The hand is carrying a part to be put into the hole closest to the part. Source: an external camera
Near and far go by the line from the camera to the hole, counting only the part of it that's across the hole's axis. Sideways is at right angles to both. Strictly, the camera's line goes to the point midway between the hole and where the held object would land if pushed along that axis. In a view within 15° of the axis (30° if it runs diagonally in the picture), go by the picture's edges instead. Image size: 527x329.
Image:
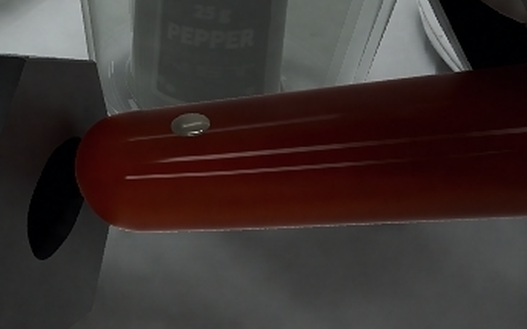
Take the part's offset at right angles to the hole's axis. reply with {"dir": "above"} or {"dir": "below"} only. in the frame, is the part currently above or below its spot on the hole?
{"dir": "above"}
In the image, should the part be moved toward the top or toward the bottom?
Bottom
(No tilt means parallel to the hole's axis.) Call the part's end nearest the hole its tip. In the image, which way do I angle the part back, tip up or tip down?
Tip up
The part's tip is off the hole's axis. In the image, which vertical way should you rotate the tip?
Up
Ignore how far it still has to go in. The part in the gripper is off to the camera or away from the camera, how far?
Away from the camera, 1.6 mm.
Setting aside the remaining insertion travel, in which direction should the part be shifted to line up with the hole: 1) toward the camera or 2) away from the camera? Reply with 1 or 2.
1
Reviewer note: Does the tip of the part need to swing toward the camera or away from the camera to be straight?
The tip needs to swing 6° away from the camera.
